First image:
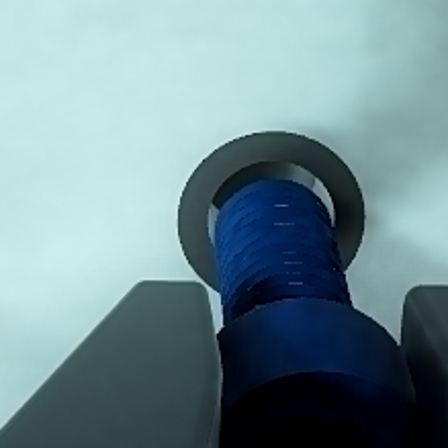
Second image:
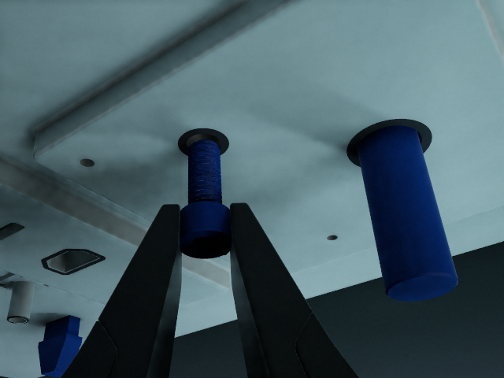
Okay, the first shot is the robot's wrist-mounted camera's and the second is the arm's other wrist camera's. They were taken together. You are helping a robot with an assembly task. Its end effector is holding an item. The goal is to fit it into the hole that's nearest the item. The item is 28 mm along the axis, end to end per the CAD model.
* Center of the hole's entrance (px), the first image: [271, 220]
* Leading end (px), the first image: [271, 227]
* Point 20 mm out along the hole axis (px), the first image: [304, 351]
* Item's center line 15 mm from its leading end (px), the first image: [292, 342]
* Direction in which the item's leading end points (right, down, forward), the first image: [0.00, -0.33, 0.94]
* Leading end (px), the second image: [204, 150]
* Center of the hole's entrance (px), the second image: [203, 144]
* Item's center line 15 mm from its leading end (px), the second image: [205, 197]
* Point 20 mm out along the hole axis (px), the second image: [204, 211]
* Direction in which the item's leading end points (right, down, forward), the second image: [-0.07, -0.80, 0.60]
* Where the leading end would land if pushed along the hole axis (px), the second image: [204, 144]
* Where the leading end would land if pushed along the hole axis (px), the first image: [269, 218]
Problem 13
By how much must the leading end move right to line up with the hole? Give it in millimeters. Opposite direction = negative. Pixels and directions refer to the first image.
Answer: 0
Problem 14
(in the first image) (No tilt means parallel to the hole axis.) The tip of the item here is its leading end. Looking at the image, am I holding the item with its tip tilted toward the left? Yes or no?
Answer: No
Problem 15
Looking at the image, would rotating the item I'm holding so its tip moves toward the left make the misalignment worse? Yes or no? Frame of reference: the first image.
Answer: No
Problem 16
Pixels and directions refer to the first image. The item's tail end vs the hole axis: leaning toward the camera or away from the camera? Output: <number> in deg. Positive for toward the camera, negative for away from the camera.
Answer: -4
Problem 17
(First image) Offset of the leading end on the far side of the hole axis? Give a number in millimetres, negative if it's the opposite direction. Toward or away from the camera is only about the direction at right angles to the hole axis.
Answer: 0
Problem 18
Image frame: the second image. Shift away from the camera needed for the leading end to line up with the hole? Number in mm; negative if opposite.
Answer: 0
